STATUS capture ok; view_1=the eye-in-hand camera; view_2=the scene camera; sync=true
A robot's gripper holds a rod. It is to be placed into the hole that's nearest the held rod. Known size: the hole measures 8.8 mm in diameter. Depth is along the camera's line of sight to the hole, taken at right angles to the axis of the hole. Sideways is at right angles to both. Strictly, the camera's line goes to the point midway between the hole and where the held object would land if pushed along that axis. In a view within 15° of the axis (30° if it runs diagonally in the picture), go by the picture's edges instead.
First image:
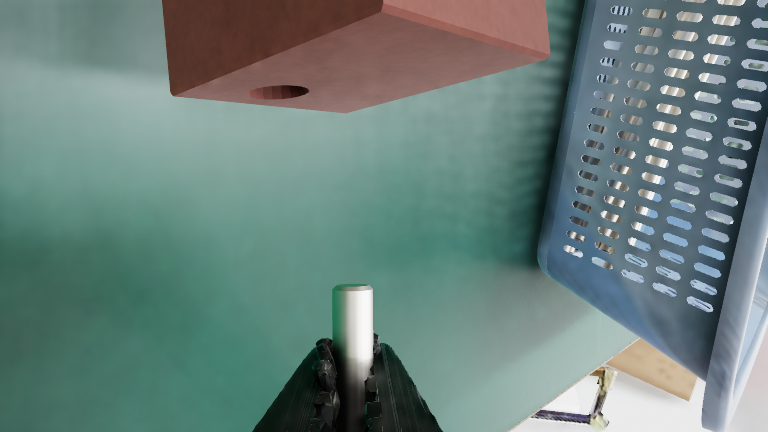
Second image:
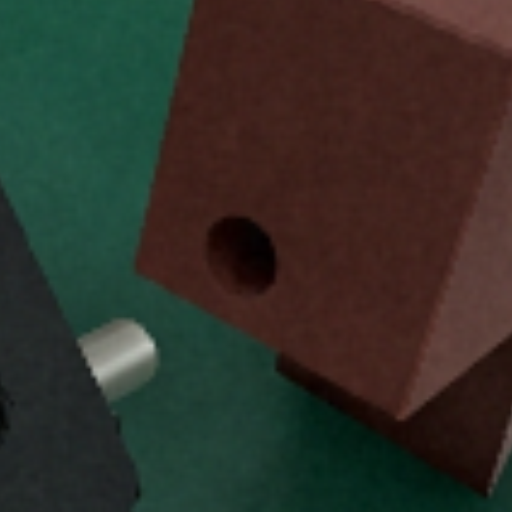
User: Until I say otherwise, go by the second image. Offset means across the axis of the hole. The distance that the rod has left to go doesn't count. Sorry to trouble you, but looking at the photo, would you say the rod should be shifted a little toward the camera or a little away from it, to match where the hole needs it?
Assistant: away

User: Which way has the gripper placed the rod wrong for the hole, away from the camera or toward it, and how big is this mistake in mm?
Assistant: Toward the camera, 8 mm.

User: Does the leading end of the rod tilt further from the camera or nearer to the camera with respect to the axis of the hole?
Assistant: Nearer

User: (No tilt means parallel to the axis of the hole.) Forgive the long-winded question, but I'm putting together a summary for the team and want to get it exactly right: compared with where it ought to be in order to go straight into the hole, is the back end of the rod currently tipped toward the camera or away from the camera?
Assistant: Away
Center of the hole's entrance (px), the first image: (278, 92)
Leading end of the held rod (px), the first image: (352, 285)
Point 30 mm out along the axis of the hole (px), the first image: (297, 299)
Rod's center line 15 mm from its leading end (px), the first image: (353, 387)
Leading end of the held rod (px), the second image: (134, 348)
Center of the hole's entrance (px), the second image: (240, 257)
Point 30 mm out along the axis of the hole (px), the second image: (54, 357)
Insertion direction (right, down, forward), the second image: [0.55, -0.28, 0.79]
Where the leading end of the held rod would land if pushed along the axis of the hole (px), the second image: (307, 250)
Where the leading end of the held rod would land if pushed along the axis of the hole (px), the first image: (334, 91)
